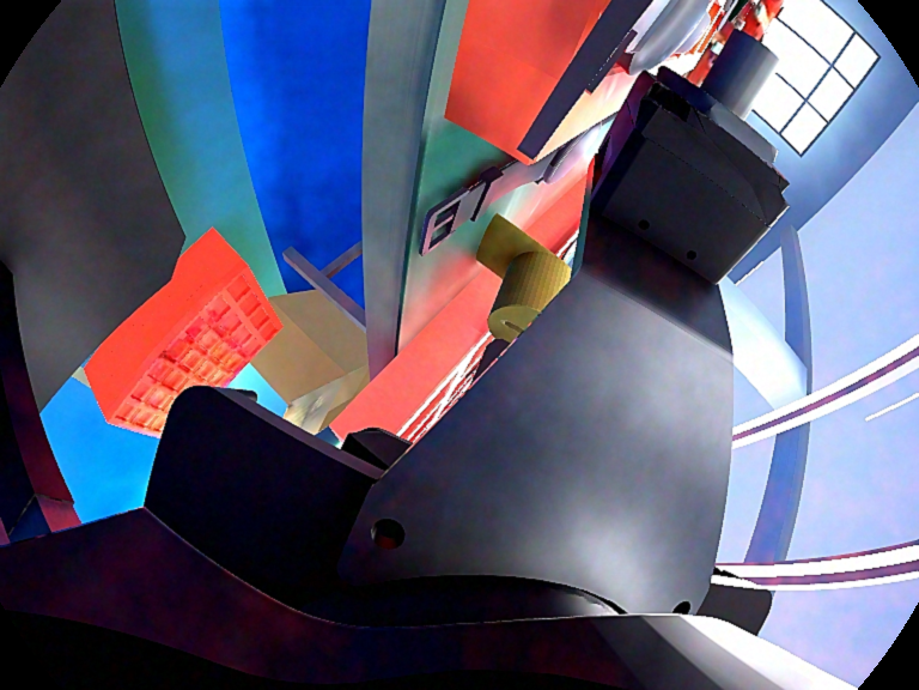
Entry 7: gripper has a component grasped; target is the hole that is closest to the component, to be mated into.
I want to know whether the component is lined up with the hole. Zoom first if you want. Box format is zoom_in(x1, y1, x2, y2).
zoom_in(470, 280, 590, 400)
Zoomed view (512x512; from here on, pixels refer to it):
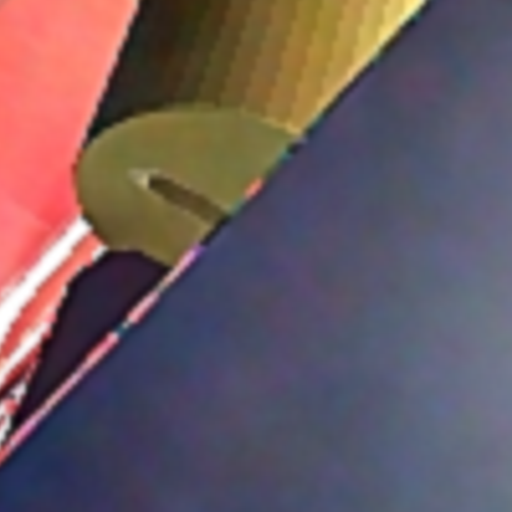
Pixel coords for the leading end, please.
(172, 273)
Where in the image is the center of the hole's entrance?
(232, 224)
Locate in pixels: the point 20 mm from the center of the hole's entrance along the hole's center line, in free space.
(182, 377)
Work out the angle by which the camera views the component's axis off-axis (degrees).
56
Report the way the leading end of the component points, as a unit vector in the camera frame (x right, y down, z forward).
[0.33, -0.79, 0.52]
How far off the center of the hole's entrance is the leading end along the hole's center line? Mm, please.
7.9 mm
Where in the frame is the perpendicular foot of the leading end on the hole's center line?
(213, 282)
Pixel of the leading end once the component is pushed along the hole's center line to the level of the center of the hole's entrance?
(191, 216)
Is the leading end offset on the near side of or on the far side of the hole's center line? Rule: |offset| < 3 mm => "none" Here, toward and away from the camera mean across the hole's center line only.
none
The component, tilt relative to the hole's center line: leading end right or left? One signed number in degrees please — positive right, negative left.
-1
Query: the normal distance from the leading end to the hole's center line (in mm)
4.5
